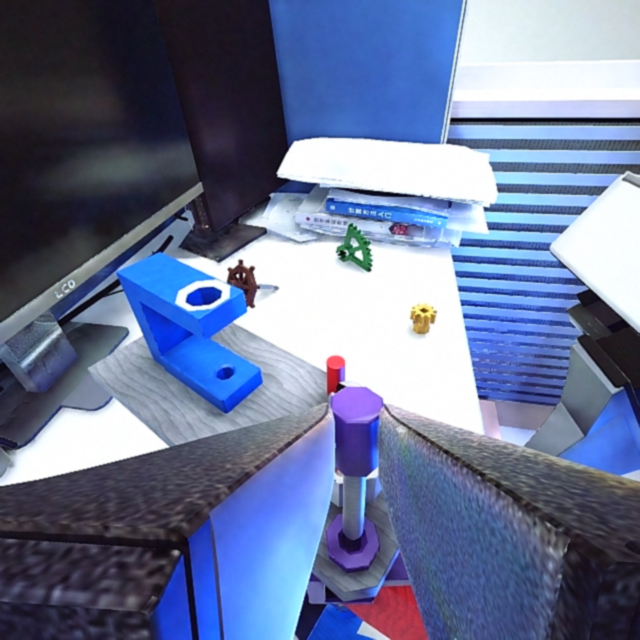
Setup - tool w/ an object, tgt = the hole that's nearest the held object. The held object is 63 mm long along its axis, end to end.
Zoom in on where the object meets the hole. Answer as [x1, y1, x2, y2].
[300, 470, 400, 570]
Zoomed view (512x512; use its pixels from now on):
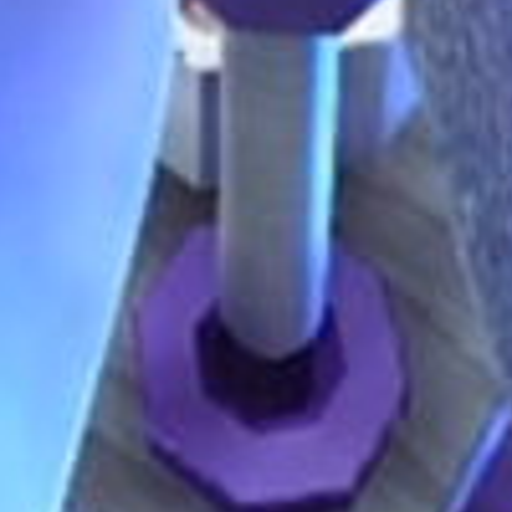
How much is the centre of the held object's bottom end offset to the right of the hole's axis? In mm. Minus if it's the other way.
-0.1
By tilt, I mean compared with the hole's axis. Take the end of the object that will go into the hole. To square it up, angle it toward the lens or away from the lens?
Away from the lens
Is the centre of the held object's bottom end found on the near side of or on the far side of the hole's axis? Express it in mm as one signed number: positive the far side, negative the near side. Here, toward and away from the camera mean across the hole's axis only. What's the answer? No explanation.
0.5
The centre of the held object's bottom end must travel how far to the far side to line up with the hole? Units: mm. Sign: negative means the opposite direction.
-0.5
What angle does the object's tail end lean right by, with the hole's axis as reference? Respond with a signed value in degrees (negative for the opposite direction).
-1
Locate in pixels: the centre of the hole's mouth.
(269, 350)
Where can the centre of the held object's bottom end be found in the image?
(269, 330)
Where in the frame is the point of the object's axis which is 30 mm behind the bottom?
(278, 58)
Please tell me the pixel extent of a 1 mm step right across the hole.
14.7
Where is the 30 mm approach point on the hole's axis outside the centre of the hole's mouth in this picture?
(282, 139)
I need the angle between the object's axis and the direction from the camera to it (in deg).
28°
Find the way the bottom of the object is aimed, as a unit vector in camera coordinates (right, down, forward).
[0.03, 0.85, 0.53]
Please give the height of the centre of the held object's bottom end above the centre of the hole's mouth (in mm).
1.9 mm
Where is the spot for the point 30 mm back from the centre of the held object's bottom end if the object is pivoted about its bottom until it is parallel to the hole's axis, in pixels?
(282, 114)
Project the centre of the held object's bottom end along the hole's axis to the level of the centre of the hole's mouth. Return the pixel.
(269, 341)
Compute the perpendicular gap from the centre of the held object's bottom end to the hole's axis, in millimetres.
0.6 mm
